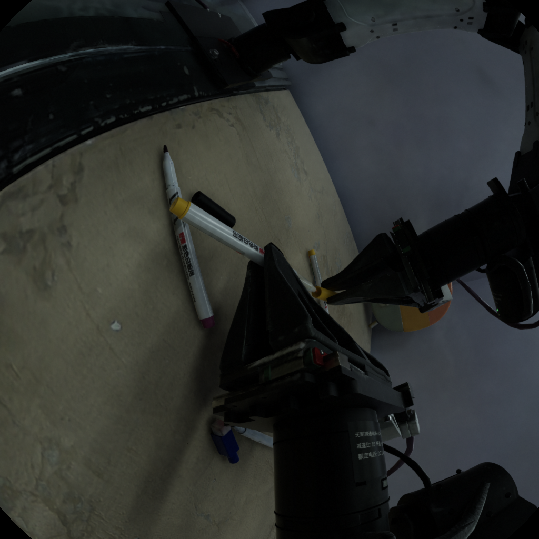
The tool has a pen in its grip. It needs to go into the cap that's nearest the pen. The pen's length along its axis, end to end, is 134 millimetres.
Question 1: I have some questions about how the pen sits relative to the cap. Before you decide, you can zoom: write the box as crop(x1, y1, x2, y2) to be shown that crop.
crop(250, 250, 350, 350)
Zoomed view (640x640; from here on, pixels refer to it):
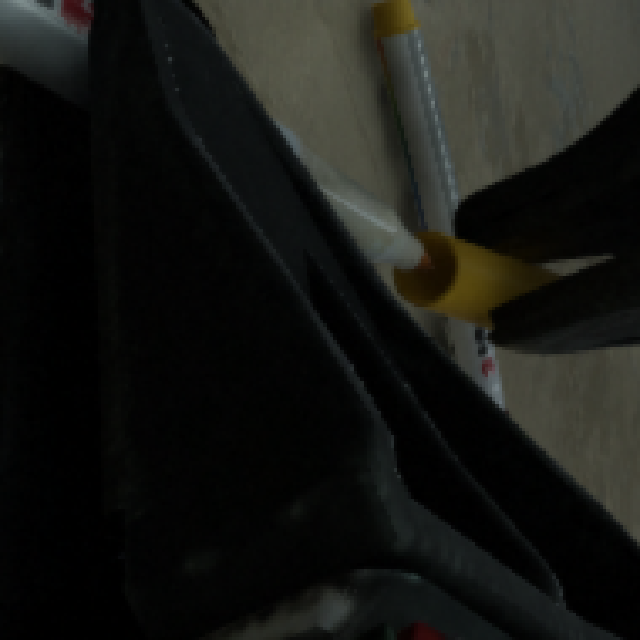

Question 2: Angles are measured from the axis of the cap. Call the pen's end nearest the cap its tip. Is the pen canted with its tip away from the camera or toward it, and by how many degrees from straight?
Tip toward the camera, 8°

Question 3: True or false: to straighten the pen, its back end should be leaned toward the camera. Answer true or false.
true

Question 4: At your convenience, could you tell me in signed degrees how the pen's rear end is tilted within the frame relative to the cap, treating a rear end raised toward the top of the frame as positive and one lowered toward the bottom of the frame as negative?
+8°

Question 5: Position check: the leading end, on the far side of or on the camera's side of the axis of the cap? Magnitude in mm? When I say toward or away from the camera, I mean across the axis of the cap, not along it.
8 mm to the camera's side

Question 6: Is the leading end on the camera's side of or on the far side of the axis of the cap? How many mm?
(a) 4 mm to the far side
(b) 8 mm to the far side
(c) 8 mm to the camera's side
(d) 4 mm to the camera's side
c
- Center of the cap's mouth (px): [425, 268]
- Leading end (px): [428, 266]
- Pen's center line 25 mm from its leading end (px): [315, 196]
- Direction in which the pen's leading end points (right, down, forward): [0.67, 0.40, 0.62]
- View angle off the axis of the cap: 30°
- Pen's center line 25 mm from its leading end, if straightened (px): [327, 233]
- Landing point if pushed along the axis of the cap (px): [474, 282]
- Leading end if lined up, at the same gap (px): [377, 252]
